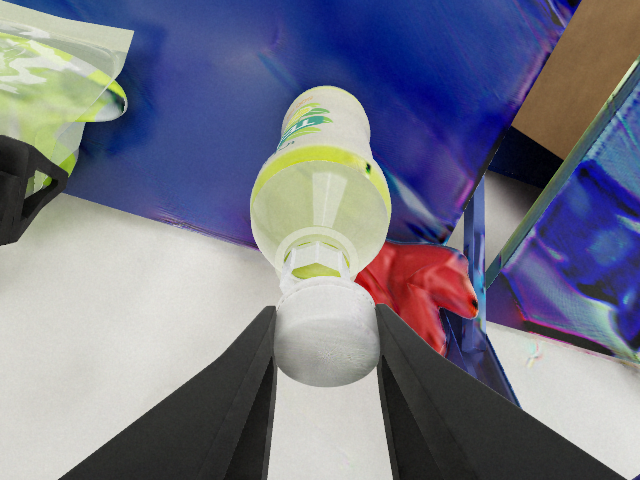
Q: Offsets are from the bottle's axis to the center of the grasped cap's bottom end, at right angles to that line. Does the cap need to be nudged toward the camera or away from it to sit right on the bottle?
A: Away from it

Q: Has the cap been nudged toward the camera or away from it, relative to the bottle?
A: Toward it

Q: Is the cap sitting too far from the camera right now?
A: No

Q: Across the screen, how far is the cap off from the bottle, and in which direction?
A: 3.8 mm to the right

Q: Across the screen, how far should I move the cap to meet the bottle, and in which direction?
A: 3.8 mm to the left

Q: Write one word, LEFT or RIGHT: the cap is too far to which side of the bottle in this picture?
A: RIGHT

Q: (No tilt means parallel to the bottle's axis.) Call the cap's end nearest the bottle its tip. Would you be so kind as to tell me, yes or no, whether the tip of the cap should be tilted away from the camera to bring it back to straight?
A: Yes

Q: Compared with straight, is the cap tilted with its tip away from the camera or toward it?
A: It's tilted with its tip toward the camera.

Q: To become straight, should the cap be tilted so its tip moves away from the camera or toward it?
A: It should be tilted so its tip moves away from the camera.
